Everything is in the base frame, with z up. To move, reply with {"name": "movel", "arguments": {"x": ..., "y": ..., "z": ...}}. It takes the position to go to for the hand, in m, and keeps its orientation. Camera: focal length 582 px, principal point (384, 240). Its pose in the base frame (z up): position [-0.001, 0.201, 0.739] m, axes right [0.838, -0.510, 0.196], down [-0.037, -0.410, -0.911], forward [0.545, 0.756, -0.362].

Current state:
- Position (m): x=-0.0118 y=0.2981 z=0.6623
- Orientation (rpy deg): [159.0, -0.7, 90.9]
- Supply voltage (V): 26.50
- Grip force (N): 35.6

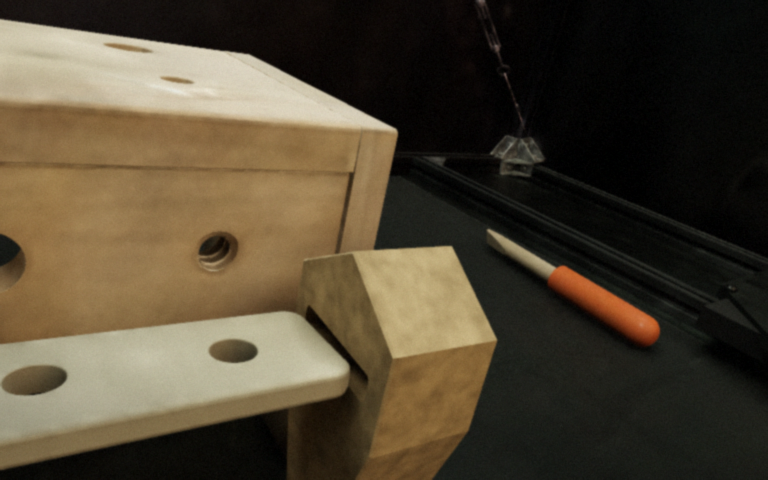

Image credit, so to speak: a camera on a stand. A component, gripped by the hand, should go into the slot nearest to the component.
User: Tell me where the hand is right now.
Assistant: x=-0.0118 y=0.2981 z=0.6623

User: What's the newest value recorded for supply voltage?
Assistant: 26.50 V

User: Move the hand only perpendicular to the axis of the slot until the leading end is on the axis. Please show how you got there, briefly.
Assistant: Now at x=-0.0118 y=0.2981 z=0.6623
Move by x=0.0000 y=-0.0016 z=0.0004
x: -0.0118 + 0.0000 = -0.0118
y: 0.2981 - 0.0016 = 0.2965
z: 0.6623 + 0.0004 = 0.6627
Final answer: {"name": "movel", "arguments": {"x": -0.0118, "y": 0.2965, "z": 0.6627}}
